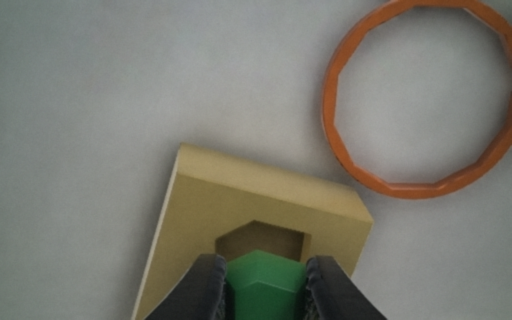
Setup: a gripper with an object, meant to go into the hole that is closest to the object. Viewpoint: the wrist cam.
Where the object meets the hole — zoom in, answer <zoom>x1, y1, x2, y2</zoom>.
<zoom>160, 130, 350, 320</zoom>
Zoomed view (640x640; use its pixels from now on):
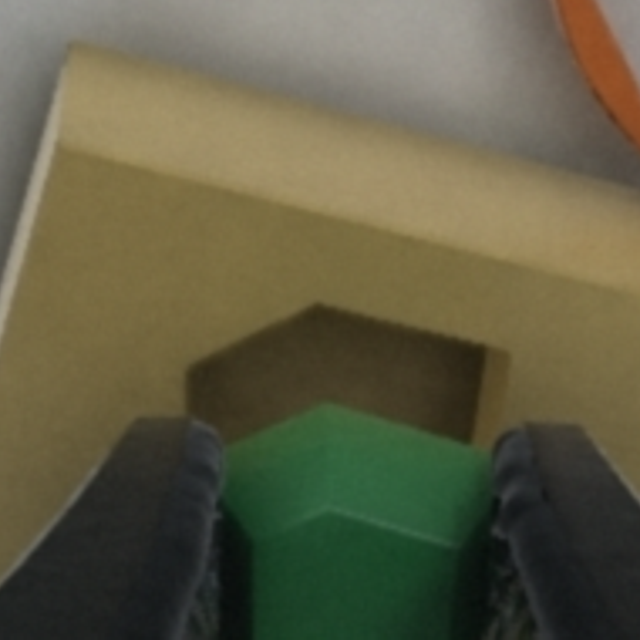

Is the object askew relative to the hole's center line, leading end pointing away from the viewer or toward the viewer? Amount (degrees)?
10° away

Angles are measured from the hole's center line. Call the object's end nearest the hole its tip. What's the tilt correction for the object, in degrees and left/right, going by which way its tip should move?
4° left

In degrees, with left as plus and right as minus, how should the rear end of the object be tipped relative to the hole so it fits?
-4°
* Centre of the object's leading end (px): (349, 508)
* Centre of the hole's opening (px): (338, 443)
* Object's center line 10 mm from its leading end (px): (348, 572)
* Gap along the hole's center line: 8 mm
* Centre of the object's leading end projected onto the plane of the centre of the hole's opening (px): (338, 447)
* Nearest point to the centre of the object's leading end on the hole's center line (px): (349, 504)
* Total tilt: 11°
